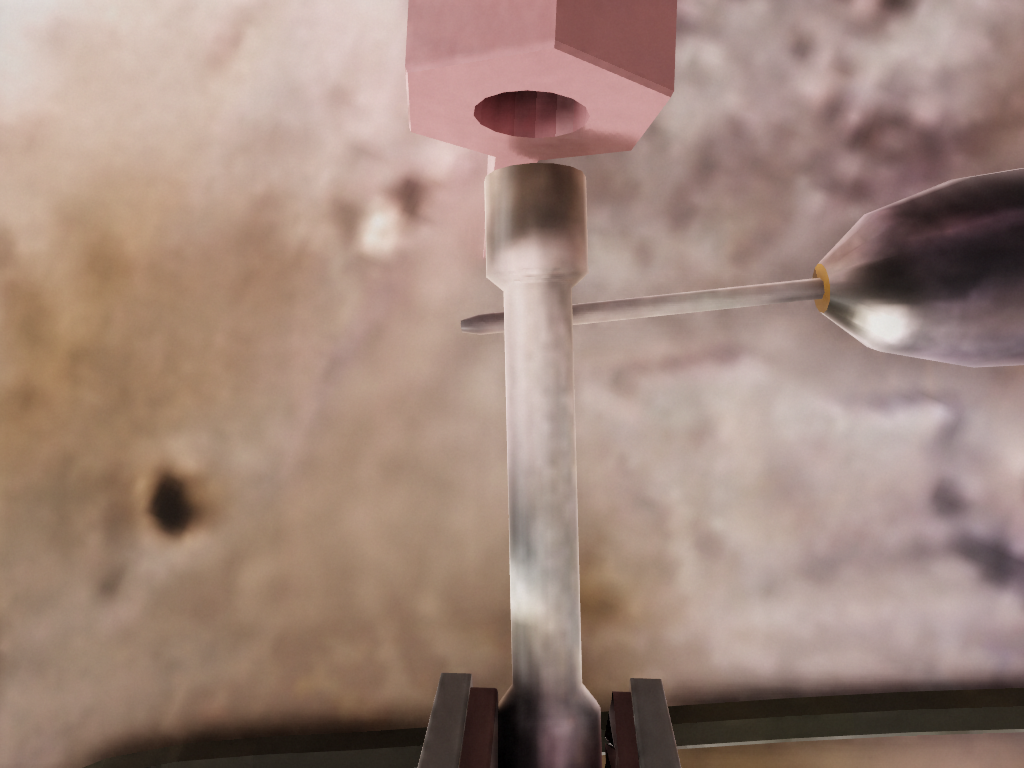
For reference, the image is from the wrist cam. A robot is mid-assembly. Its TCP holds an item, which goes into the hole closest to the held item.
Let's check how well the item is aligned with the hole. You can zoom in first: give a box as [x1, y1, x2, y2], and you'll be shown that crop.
[230, 0, 860, 630]
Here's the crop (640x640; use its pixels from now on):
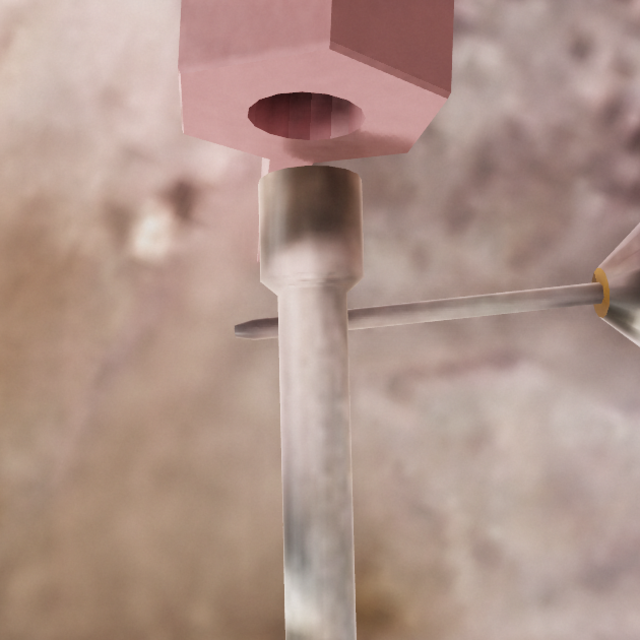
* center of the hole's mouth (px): (306, 117)
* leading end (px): (309, 182)
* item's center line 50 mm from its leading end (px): (320, 619)
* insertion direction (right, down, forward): [0.04, -1.00, 0.05]
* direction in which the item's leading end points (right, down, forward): [-0.02, -1.00, 0.04]
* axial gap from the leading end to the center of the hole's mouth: 5 mm
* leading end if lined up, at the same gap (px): (304, 160)
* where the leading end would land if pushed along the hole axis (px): (311, 143)

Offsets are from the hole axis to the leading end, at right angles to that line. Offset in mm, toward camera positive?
-7 mm

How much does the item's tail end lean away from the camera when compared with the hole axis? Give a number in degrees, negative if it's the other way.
+1
